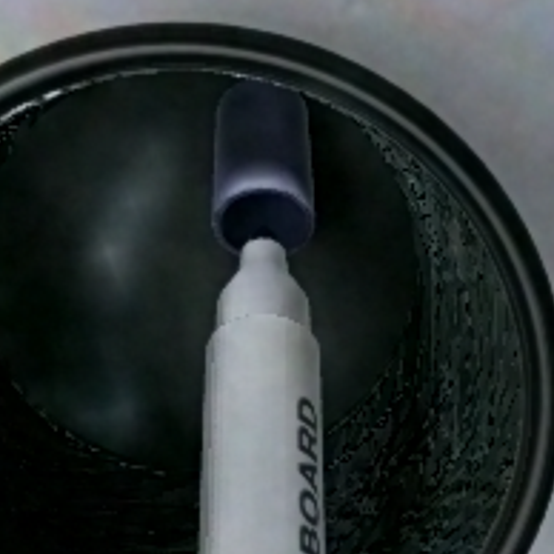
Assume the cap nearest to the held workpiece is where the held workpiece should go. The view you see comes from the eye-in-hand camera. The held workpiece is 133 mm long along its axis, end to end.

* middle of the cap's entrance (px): [263, 224]
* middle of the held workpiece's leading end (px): [263, 228]
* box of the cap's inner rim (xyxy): [220, 192, 307, 256]
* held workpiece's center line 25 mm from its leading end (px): [262, 347]
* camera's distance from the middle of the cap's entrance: 23.1 cm
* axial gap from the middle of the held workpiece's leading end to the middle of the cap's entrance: 9.1 mm
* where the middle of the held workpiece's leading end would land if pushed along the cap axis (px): [262, 189]
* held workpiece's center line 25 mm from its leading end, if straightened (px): [265, 347]
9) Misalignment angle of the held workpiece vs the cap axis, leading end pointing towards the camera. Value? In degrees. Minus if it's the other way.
0
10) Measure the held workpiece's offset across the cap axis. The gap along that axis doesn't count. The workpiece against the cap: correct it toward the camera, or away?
away
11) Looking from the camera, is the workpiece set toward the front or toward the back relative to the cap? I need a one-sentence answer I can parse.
It is set toward the front.
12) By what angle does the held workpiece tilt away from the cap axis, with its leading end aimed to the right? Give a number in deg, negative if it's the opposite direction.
1
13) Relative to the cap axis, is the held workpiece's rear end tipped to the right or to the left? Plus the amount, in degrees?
1 degree left
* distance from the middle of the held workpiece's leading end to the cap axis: 7.3 mm
